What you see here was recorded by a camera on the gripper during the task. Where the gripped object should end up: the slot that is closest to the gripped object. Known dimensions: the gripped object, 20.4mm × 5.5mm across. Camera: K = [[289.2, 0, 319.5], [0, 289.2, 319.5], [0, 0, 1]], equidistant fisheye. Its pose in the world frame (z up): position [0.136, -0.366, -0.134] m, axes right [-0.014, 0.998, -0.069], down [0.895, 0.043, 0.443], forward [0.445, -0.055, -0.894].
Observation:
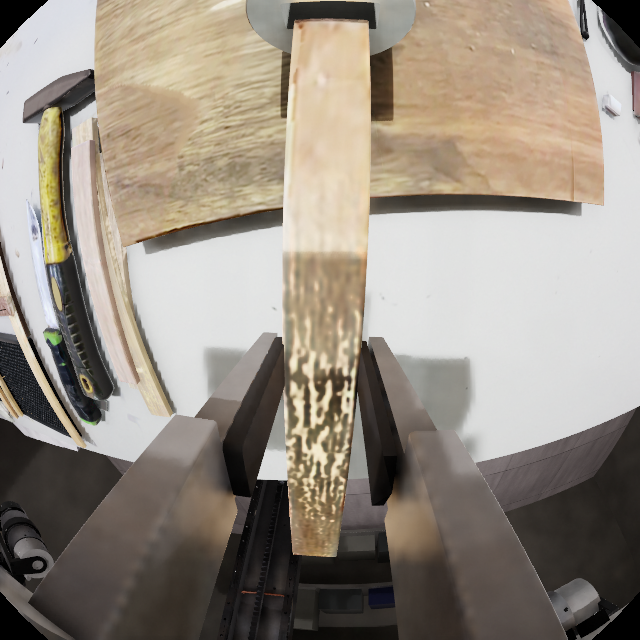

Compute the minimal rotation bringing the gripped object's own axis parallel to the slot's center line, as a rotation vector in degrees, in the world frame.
[0, -6, 0]
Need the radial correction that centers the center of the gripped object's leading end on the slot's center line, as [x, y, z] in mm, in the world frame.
[-1.0, -0.1, 3.5]
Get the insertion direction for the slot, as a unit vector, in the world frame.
[-0.96, 0.00, -0.28]
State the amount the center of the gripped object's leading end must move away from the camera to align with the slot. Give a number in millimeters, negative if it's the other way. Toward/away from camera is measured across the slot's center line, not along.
-4
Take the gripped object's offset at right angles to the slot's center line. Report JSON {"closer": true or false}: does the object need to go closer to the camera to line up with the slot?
{"closer": true}
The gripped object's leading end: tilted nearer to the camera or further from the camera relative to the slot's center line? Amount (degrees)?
nearer, 6°
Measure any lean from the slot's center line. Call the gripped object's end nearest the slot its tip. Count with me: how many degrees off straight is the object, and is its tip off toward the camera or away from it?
6 degrees, toward the camera.
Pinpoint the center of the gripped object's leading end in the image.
(331, 23)
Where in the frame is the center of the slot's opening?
(330, 14)
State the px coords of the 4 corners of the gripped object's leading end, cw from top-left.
(294, 19), (368, 19), (366, 30), (296, 29)
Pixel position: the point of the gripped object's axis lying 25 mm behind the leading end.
(329, 88)
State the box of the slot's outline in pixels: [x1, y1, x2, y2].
[279, 3, 380, 29]
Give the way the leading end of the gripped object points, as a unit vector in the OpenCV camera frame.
[0.03, -0.96, -0.28]
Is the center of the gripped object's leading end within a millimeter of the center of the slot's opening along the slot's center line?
yes
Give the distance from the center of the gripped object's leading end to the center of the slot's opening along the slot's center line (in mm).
0 mm
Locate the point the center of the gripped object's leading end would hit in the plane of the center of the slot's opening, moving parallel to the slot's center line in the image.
(331, 22)
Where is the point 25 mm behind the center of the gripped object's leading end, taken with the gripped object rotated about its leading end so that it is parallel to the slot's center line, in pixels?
(329, 83)
